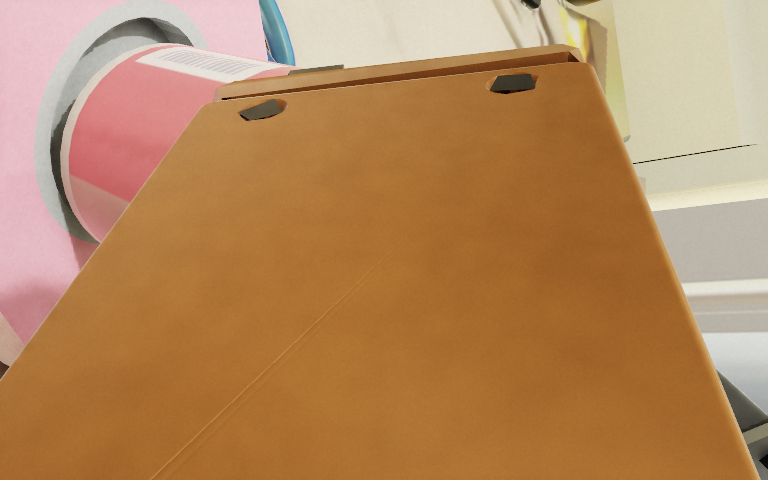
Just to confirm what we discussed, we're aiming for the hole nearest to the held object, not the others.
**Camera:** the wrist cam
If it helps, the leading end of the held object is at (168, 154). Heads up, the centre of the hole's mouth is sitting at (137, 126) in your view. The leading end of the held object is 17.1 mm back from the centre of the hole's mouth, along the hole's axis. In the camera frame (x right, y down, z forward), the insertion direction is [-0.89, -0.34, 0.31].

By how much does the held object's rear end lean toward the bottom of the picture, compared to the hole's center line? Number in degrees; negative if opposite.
0
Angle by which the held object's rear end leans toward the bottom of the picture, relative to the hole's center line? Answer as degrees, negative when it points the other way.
0
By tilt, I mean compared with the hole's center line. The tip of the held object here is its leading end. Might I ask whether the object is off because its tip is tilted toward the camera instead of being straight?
No
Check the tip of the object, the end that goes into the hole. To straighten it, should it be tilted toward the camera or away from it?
Toward the camera
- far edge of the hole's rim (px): (196, 149)
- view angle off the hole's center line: 51 degrees
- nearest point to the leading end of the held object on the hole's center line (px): (174, 140)
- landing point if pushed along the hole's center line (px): (132, 141)
